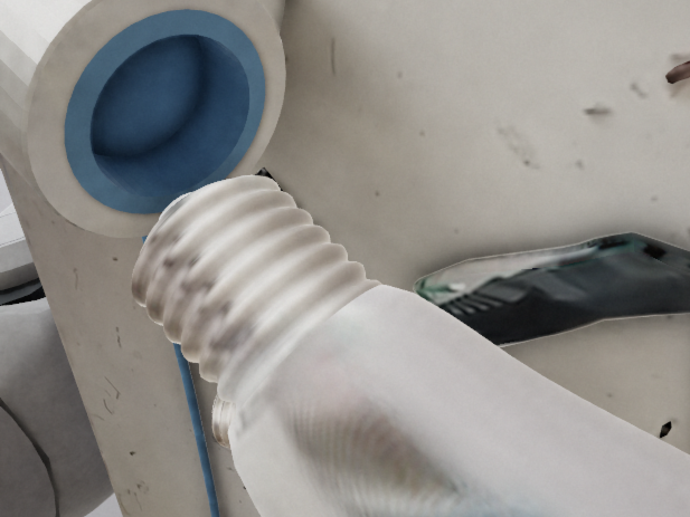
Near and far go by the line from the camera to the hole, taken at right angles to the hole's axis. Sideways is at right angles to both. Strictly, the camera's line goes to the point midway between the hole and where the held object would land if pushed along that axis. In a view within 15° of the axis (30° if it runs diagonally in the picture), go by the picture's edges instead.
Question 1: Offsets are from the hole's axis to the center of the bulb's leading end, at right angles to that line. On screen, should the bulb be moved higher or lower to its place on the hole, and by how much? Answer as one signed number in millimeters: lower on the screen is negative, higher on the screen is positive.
+10 mm

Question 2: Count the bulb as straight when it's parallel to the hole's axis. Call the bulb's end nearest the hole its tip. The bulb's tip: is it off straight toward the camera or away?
Toward, by 9°.

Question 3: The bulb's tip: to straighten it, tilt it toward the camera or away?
Away, by 9°.

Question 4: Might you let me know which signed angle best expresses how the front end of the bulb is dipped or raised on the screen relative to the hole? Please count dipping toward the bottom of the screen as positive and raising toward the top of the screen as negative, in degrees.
-4°
